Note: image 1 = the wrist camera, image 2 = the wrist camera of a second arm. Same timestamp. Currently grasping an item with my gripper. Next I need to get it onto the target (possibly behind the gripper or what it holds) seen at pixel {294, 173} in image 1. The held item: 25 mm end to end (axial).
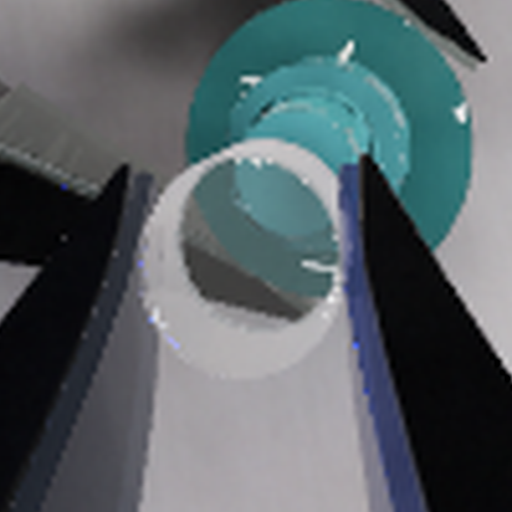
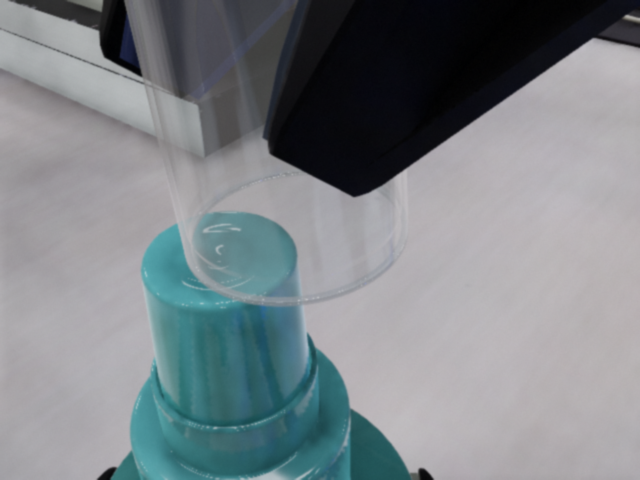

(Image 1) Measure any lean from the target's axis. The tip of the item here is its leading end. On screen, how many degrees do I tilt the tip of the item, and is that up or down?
3.5°, up

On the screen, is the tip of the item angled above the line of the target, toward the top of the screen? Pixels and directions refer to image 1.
No

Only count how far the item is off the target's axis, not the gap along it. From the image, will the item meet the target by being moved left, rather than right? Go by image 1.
No

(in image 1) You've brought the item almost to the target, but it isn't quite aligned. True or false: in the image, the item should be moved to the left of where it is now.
False

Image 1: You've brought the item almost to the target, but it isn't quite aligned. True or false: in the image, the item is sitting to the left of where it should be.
True

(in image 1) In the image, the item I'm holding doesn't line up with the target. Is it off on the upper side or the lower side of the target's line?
lower

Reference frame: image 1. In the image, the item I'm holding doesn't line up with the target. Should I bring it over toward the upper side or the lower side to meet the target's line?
upper

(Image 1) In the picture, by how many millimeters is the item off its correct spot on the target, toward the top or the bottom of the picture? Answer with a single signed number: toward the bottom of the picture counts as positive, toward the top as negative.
+6.4 mm

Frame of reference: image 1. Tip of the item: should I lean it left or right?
Right.

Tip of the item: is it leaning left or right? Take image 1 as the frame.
Left.
